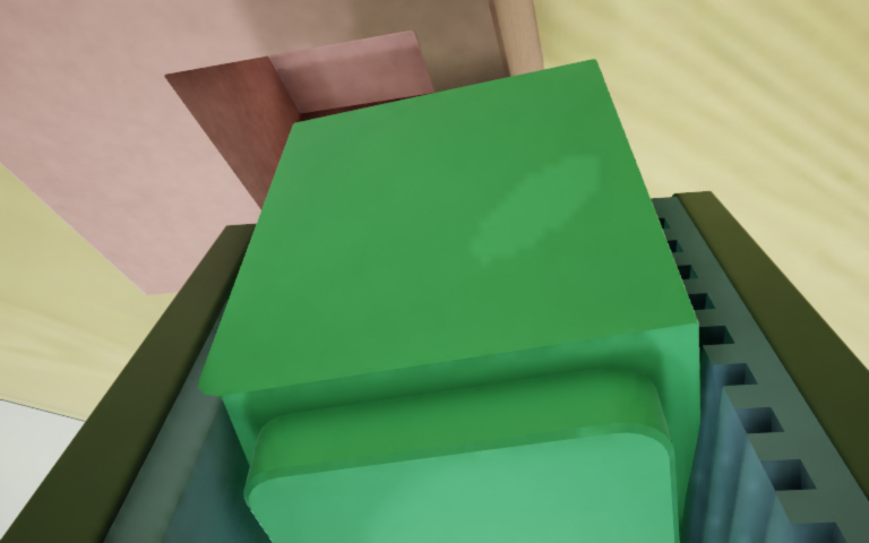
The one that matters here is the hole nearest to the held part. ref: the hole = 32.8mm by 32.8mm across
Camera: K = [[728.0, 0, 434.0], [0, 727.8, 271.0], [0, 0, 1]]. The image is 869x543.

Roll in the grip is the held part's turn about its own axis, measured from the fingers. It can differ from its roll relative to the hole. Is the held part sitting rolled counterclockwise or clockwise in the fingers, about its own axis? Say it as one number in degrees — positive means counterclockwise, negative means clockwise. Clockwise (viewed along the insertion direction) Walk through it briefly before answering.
Across its leading end, its midline runs from (339, 241) to (610, 191)
Square in the fingers, that would run from (334, 226) to (611, 207)
So it's rolled about 8° counterclockwise
Final answer: +8

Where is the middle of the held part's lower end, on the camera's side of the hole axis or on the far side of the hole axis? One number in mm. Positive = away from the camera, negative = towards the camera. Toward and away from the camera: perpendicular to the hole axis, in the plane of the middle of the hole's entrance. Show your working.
Leading end at (470, 217), hole at (332, 146)
Gap along the axis ≈ 17.2 mm
Pushed straight in, it lands at (474, 111)
Its miss has a component of 52.7 px towards the camera
Scale that way ≈ 5.29 px/mm
Offset = 52.7 / 5.29 = 10.0 mm
Final answer: -10.0

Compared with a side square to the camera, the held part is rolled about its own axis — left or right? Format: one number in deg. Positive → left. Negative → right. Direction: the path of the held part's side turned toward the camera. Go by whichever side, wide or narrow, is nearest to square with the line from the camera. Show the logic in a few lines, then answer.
Across its leading end, its midline runs from (339, 241) to (610, 191)
Square to the camera, that would run from (333, 222) to (610, 211)
So it's rolled about 10° left
Final answer: +10

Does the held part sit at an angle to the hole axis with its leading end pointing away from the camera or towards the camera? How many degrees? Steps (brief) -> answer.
If it were straight, the held part would be seen about 52° from end-on
It's seen about 34° from end-on
Its tail end leans 52 - 34 = 18° towards the camera, so its leading end points away from the camera
Final answer: 18 deg away

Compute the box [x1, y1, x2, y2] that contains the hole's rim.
[162, 29, 473, 228]

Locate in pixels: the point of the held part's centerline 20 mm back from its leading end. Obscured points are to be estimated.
(474, 337)

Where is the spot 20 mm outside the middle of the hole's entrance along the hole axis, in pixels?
(310, 266)

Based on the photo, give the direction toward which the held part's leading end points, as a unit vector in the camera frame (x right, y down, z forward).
[0.02, -0.62, 0.78]

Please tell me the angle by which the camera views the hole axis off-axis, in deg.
48

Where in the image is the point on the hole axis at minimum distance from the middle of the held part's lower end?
(313, 247)

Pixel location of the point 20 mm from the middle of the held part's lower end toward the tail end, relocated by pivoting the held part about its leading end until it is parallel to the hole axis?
(464, 374)
